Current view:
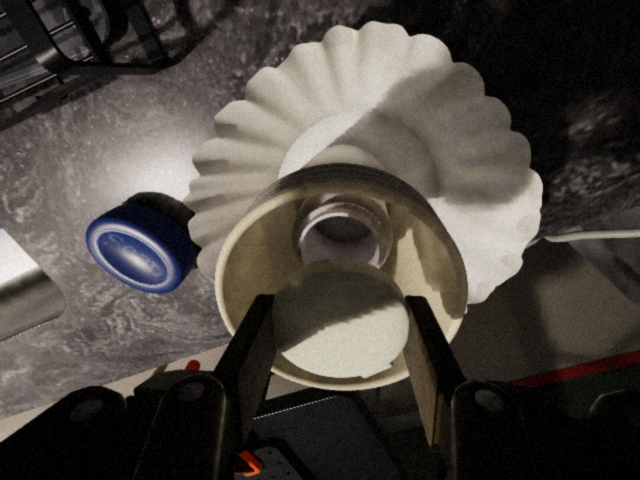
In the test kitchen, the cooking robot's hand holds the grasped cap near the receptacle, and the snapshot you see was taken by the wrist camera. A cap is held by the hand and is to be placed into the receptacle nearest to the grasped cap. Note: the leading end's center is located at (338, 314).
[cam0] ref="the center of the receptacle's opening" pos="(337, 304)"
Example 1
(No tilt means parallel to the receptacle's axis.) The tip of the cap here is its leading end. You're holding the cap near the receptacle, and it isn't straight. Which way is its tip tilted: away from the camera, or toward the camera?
toward
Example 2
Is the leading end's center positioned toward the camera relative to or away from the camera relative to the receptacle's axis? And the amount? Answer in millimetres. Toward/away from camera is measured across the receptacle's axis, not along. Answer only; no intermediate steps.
Toward, 0.2 mm
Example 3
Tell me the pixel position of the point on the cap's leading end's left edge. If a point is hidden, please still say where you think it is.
(273, 311)
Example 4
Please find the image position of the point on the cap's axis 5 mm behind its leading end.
(338, 324)
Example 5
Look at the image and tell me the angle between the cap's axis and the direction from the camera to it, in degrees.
41 degrees
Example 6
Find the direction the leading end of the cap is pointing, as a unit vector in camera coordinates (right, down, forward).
[0.06, -0.48, 0.88]
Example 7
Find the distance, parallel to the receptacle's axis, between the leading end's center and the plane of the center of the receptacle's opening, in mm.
5.5 mm
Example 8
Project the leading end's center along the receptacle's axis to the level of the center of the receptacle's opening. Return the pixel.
(339, 303)
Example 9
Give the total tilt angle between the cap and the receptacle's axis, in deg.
2 degrees
